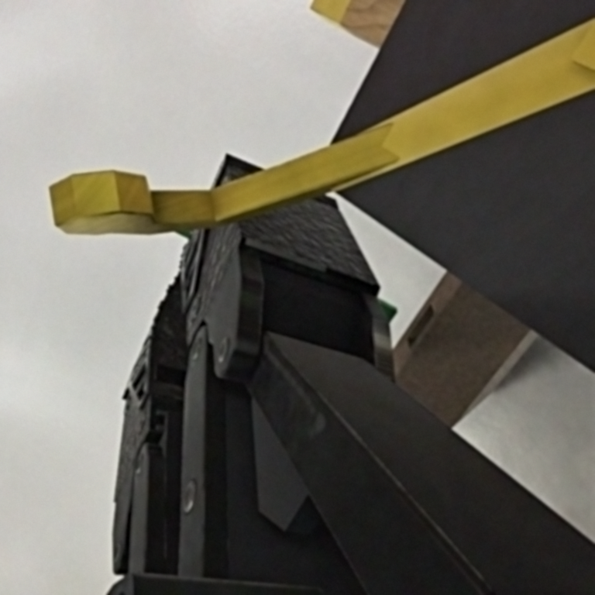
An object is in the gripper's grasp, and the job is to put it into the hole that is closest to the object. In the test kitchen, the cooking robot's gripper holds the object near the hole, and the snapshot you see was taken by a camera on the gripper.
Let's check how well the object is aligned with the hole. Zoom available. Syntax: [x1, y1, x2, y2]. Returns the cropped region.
[340, 260, 450, 370]
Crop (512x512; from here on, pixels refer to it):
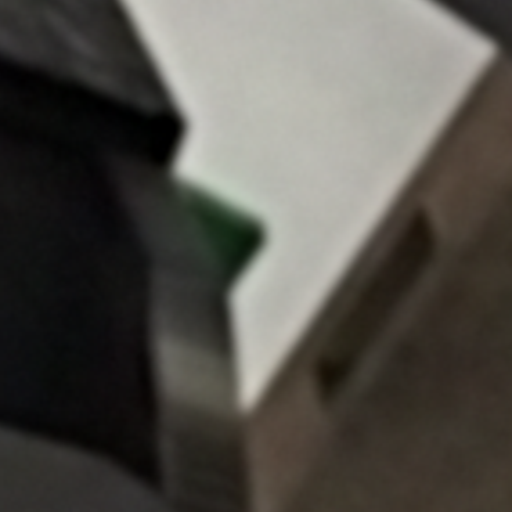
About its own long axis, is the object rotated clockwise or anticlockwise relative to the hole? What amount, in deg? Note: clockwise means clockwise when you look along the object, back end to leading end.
Clockwise, 4.7°
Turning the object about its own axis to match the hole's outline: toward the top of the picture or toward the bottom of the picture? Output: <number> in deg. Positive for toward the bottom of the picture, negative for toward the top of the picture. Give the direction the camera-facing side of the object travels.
-4.7
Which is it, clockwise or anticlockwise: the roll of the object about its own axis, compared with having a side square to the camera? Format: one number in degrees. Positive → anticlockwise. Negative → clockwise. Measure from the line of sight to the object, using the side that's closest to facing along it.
-24.1
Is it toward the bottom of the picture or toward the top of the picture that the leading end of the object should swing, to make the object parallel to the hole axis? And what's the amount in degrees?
Down, 0.7°
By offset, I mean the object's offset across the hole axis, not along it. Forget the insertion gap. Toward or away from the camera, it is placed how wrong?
Too far away from the camera
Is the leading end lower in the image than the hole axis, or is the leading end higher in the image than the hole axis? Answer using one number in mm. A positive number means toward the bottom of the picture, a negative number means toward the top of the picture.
3.1
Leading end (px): (233, 284)
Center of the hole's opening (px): (372, 307)
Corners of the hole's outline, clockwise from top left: (423, 198), (441, 247), (321, 417), (309, 362)
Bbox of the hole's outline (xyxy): [309, 198, 441, 417]
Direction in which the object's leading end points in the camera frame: [0.89, 0.45, 0.09]
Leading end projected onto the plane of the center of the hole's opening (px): (313, 327)
